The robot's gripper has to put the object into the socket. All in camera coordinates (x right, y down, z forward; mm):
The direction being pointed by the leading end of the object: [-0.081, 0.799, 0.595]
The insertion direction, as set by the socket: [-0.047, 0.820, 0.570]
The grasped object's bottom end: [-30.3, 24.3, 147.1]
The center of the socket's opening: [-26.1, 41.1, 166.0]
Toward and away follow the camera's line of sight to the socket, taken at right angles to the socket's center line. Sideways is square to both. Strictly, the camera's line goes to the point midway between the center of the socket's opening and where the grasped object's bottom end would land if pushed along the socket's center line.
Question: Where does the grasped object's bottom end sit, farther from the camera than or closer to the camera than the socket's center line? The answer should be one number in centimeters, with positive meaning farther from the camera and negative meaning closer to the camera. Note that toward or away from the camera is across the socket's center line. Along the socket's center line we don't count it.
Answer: -0.47
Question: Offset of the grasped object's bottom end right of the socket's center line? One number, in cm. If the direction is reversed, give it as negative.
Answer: -0.64
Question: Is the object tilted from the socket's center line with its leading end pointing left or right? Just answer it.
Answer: left
